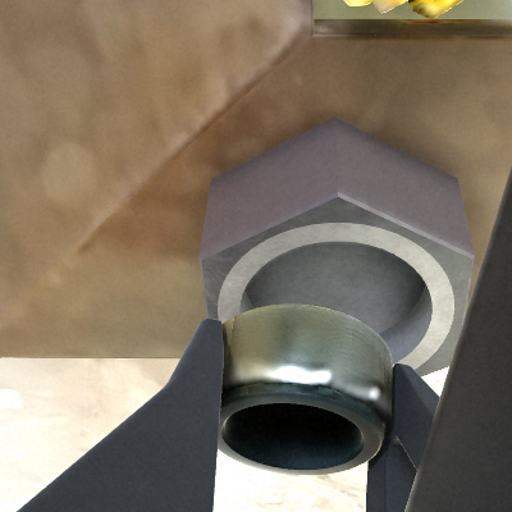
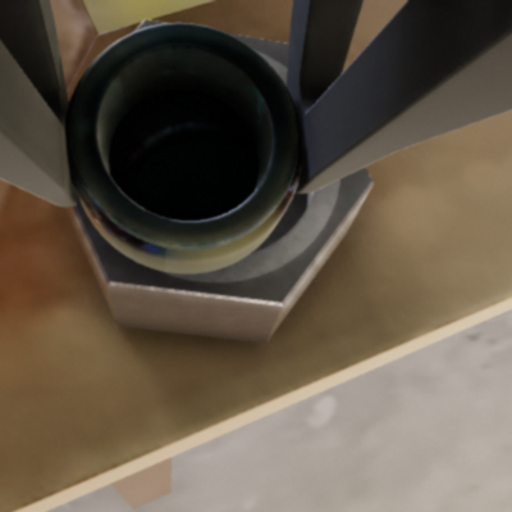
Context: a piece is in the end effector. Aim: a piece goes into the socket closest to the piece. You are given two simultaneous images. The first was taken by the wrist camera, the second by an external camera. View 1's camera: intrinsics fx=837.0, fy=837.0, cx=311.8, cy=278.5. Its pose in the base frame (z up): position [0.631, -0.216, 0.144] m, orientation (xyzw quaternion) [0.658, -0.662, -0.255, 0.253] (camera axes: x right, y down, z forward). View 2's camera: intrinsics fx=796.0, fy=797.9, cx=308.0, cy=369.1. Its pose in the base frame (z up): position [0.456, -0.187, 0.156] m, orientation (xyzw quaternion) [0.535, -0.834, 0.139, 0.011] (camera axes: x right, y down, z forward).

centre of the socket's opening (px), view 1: (335, 315)
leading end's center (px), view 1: (300, 354)
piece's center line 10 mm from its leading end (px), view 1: (296, 400)
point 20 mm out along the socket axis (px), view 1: (338, 393)
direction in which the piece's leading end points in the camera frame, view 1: [0.07, -0.79, 0.61]
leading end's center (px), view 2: (184, 168)
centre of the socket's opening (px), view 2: (212, 157)
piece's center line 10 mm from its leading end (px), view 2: (186, 149)
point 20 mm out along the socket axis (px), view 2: (218, 94)
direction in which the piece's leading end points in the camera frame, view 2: [-0.17, 0.03, 0.98]
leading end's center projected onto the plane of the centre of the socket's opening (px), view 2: (184, 187)
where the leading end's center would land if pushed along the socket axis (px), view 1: (301, 328)
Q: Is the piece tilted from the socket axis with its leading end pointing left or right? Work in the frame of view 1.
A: right
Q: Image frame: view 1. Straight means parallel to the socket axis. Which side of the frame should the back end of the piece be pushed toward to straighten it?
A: Right
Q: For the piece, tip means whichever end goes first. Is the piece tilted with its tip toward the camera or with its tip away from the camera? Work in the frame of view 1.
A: It's tilted 10° with its tip toward the camera.
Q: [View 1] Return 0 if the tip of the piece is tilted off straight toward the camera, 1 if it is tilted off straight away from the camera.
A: 0
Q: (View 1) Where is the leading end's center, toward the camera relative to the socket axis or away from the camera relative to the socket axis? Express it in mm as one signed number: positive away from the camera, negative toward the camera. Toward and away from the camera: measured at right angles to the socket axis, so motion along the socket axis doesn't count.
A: 3
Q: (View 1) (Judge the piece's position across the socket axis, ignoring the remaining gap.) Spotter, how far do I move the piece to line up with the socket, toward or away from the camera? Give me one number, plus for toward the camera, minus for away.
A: +3 mm
